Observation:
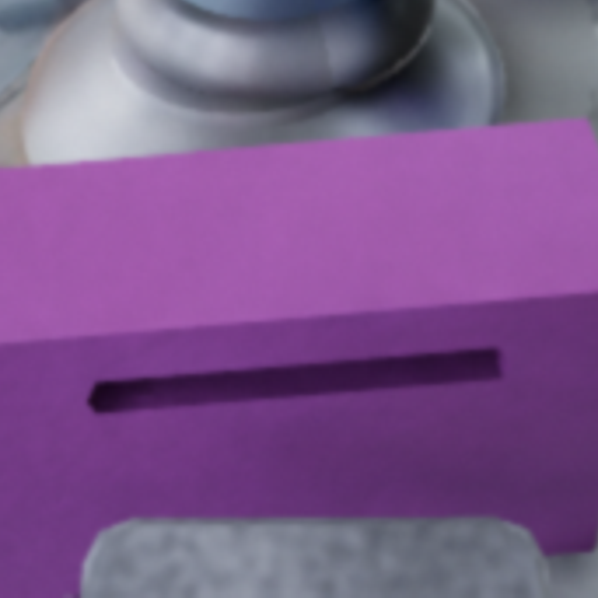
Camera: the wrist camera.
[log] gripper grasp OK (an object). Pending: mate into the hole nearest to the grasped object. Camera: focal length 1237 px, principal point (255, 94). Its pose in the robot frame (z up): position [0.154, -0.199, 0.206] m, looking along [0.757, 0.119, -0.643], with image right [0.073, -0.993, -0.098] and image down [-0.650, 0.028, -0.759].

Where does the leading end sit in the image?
(312, 517)
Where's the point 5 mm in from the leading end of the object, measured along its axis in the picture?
(313, 555)
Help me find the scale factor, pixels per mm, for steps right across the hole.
6.8
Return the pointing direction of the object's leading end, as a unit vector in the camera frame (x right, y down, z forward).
[0.01, -0.77, 0.63]
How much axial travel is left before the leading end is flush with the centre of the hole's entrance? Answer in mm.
22 mm
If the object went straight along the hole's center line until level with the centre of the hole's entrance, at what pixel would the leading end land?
(298, 380)
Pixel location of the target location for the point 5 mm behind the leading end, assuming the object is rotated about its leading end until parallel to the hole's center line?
(316, 552)
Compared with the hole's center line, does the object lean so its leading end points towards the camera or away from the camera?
towards
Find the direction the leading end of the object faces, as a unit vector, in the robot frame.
[0.98, 0.04, 0.18]
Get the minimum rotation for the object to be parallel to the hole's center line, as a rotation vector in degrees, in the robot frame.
[-1, 10, 5]
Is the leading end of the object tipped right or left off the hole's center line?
right
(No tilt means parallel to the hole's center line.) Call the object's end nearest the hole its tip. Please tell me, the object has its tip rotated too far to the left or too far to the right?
Too far to the right.
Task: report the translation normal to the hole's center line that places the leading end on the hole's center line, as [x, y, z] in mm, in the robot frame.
[0.0, 0.0, -0.1]
